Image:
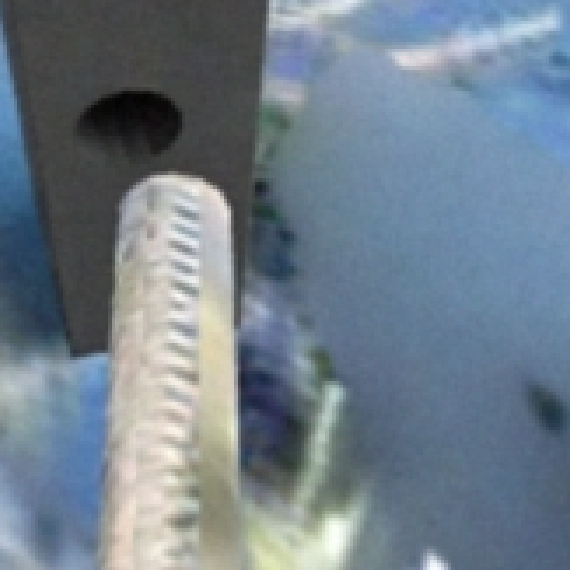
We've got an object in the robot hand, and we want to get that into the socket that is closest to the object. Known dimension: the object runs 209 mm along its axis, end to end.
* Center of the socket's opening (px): (128, 129)
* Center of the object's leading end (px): (175, 216)
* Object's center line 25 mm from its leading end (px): (173, 316)
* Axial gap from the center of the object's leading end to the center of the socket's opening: 0.0235 m
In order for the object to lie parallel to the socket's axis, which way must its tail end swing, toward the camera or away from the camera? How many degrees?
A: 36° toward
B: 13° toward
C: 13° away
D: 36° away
C
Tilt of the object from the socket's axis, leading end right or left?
Right
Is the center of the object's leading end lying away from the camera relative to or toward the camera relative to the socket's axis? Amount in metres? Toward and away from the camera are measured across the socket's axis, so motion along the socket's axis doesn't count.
0.0001 m toward
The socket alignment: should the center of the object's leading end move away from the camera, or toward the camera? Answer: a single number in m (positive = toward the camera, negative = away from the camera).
-0.0001
